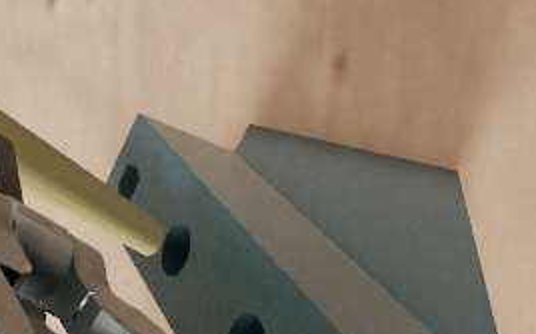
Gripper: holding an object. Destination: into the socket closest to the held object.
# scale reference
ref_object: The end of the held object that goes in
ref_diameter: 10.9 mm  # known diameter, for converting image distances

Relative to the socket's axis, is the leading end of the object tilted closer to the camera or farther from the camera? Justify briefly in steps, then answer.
If it were straight, the object would be seen about 62° from end-on
It's seen about 52° from end-on
Its rear end leans 62 - 52 = 10° closer to the camera, so its leading end points farther from the camera
So: Farther
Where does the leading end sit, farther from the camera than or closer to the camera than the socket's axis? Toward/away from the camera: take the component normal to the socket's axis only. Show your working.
Leading end at [151, 238], socket at [175, 249]
Gap along the axis ≈ 6.1 mm
Pushed straight in, it lands at [172, 246]
Its miss has a component of 3.9 px farther from the camera
Scale that way ≈ 2.08 px/mm
Offset = 3.9 / 2.08 = 1.9 mm
So: Farther
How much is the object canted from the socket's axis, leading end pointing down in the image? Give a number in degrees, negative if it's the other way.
8
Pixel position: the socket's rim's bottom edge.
[168, 276]
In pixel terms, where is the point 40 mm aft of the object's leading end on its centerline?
[29, 163]
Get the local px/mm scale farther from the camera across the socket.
2.1
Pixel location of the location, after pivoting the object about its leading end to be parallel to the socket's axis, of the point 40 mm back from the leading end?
[7, 183]
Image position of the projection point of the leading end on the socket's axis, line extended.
[154, 241]
